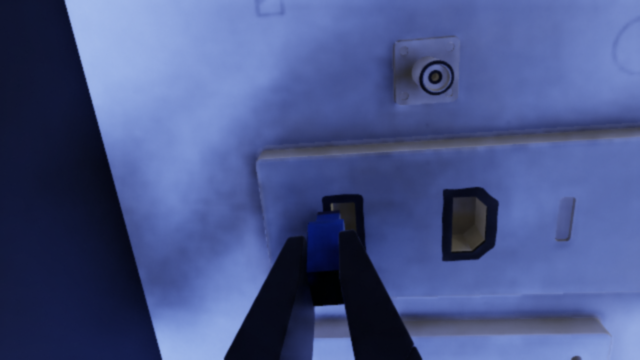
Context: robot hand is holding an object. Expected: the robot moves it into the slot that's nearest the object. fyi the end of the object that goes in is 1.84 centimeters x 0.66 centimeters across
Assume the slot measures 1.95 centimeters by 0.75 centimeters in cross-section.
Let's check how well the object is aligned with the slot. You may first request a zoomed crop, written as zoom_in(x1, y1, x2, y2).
zoom_in(250, 170, 400, 320)
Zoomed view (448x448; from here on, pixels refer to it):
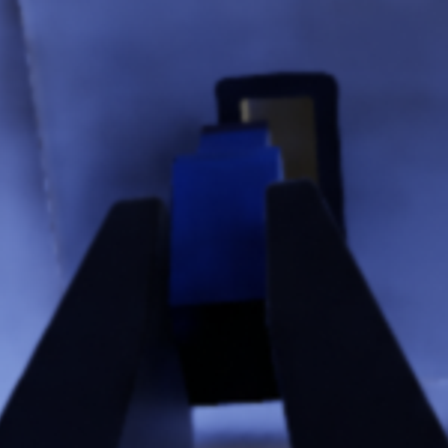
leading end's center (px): [246, 206]
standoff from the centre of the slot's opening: 3.2 mm

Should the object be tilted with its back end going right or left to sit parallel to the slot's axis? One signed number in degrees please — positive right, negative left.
0

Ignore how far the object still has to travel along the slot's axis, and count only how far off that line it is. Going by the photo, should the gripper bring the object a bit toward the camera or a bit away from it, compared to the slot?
A bit toward the camera, 1.1 mm.

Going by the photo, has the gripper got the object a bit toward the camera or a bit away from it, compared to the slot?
A bit away from the camera, 1.1 mm.
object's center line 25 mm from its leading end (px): [233, 348]
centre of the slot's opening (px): [282, 184]

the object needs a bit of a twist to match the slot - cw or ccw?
cw

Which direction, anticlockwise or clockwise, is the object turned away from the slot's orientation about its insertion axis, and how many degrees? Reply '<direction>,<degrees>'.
anticlockwise,3

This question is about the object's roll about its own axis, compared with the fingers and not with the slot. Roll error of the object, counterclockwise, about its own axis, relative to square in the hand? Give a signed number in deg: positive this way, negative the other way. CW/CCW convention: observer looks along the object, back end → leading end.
-1
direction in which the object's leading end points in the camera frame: [0.07, -0.33, 0.94]

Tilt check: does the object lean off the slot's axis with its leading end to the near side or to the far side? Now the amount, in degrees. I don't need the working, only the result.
far side, 1°

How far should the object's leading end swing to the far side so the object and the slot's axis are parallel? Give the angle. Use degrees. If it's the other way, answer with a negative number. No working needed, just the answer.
-1

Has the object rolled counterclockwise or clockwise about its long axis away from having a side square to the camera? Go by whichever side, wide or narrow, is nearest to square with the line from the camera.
counterclockwise
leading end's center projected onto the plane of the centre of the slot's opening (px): [248, 191]

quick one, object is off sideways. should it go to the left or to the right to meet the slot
to the right
